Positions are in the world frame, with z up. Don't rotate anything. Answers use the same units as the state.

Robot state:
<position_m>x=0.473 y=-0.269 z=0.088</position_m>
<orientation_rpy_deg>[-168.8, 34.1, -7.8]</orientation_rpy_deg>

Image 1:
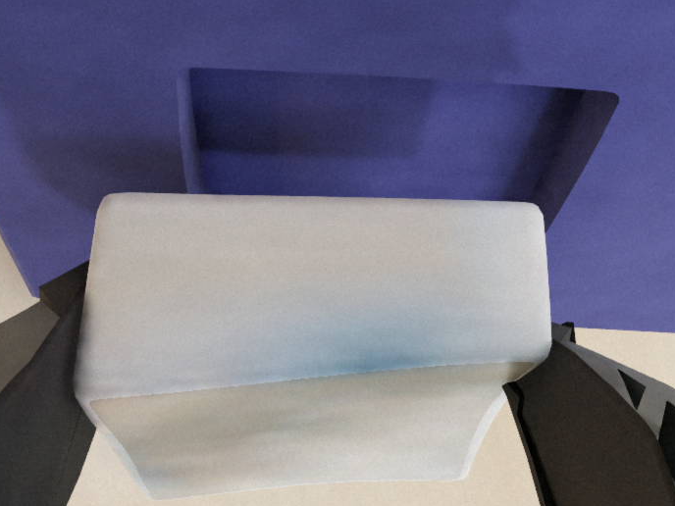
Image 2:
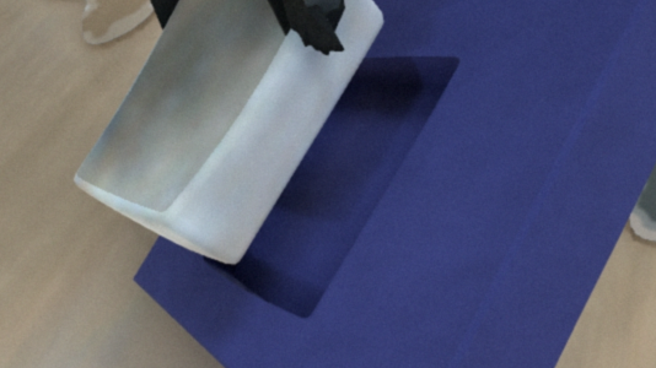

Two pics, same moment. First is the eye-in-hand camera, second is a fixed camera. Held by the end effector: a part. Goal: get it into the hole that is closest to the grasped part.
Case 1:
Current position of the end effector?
x=0.473 y=-0.269 z=0.088
